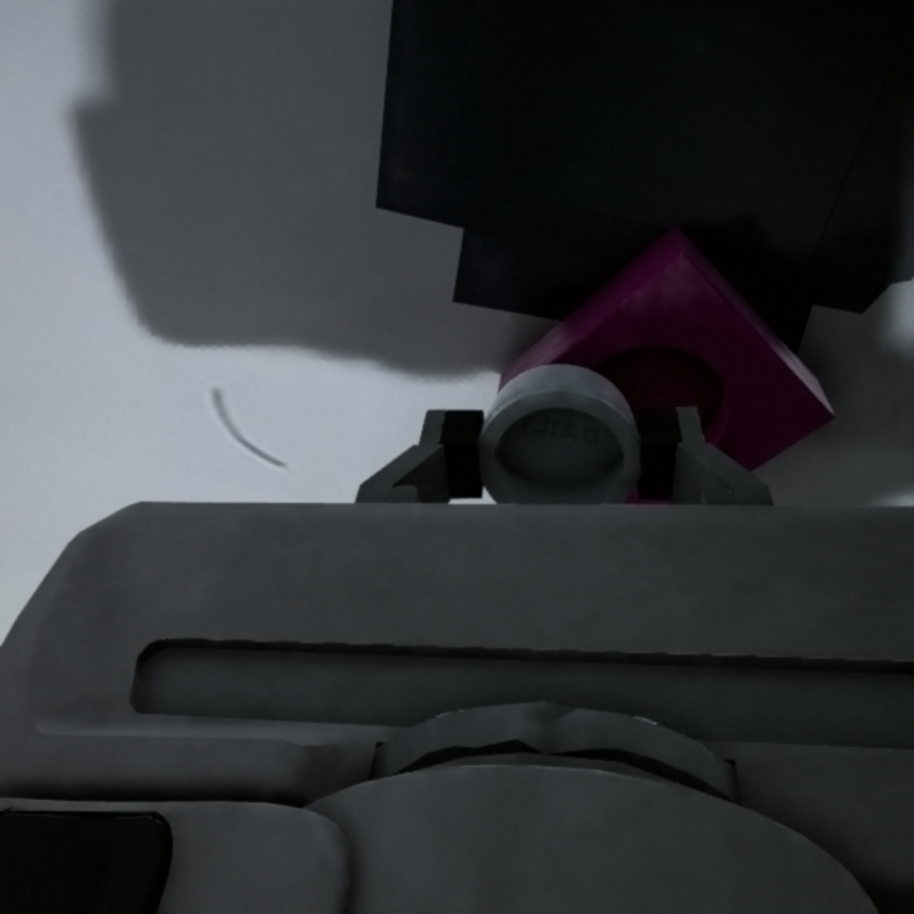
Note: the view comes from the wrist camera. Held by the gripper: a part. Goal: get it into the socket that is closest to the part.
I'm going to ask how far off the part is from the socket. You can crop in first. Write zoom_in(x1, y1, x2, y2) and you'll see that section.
zoom_in(330, 90, 840, 600)
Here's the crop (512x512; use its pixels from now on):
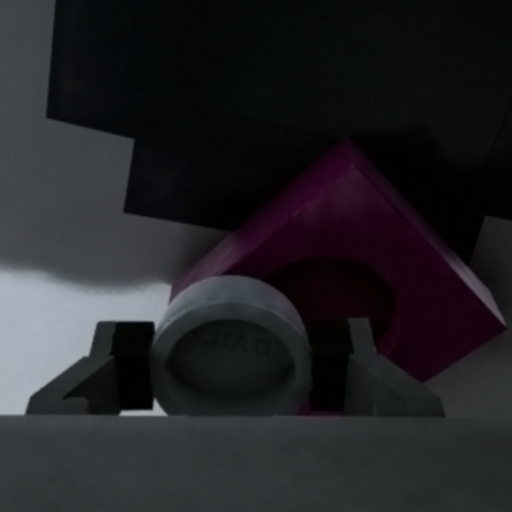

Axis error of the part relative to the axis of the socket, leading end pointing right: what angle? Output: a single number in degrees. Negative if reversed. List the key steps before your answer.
Leading end at (230, 337)
10 mm back along its center line: (229, 357)
If it were straight, that would be at (229, 357)
The difference has a component of 0.8 px right
At about 3.95 px/mm, that's 0.8 / 3.95 = 0.2 mm
Its tail end leans asin(0.2 / 10) = 1° that way, so its leading end points left
=> -1

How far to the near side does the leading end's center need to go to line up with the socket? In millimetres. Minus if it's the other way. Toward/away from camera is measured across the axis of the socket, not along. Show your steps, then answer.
Leading end at (230, 337), socket at (320, 326)
Gap along the axis ≈ 14.9 mm
Pushed straight in, it lands at (231, 309)
Its miss has a component of 19.8 px to the near side
Scale that way ≈ 3.12 px/mm
Offset = 19.8 / 3.12 = 6.3 mm
=> -6.3

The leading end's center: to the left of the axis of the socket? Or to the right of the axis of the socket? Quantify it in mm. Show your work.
Leading end at (230, 337), socket at (320, 326)
Gap along the axis ≈ 14.9 mm
Pushed straight in, it lands at (231, 309)
Its miss has a component of 88.2 px left
Scale that way ≈ 3.64 px/mm
Offset = 88.2 / 3.64 = 24.2 mm
=> 24.2 mm left

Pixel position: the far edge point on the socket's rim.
(320, 389)

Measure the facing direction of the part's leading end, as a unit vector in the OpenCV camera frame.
[0.12, -0.53, 0.84]

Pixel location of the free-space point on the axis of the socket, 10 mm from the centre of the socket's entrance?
(322, 344)

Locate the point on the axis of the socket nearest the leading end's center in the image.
(324, 354)

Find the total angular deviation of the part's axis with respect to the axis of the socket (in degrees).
1
